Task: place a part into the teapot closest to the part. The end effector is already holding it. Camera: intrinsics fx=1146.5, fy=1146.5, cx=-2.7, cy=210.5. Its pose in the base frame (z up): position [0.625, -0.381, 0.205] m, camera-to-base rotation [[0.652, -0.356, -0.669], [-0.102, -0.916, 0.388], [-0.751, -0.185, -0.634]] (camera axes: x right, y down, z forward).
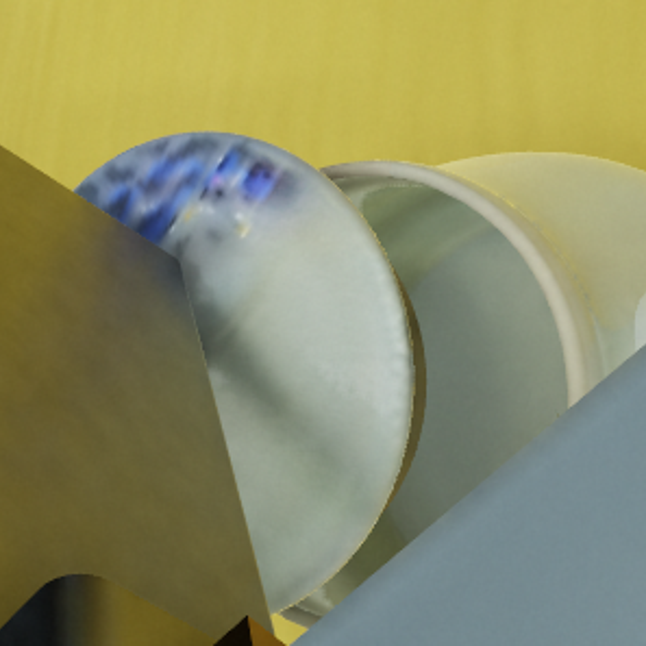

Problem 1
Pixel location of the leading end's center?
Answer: [244, 376]

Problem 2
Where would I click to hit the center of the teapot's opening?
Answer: [339, 390]

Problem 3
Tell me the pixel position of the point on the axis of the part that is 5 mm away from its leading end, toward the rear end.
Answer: [224, 374]

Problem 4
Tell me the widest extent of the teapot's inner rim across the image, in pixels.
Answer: 451 px

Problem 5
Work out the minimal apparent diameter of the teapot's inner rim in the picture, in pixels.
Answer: 392 px

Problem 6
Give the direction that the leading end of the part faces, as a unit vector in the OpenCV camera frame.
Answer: [0.70, 0.15, 0.70]

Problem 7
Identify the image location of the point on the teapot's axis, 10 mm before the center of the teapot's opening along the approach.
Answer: [294, 383]

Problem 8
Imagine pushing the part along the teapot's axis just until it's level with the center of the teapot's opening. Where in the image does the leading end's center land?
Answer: [257, 378]

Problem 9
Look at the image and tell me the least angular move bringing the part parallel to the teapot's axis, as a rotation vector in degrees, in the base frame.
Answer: [-4, -4, 0]

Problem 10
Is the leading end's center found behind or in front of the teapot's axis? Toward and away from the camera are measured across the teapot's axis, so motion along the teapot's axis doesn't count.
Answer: Behind

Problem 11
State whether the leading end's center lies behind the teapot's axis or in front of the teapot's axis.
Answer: Behind

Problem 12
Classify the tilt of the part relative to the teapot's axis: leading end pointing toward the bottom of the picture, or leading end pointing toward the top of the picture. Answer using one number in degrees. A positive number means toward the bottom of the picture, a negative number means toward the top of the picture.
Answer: -2

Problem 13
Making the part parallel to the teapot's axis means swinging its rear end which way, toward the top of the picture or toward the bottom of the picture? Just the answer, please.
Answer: Up

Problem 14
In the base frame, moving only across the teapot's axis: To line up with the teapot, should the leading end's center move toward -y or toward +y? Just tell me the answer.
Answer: -y

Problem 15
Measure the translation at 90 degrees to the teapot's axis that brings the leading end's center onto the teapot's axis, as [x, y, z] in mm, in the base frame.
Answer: [12.3, -4.9, 0.0]

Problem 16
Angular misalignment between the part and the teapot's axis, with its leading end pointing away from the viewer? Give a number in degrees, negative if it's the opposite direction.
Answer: 5
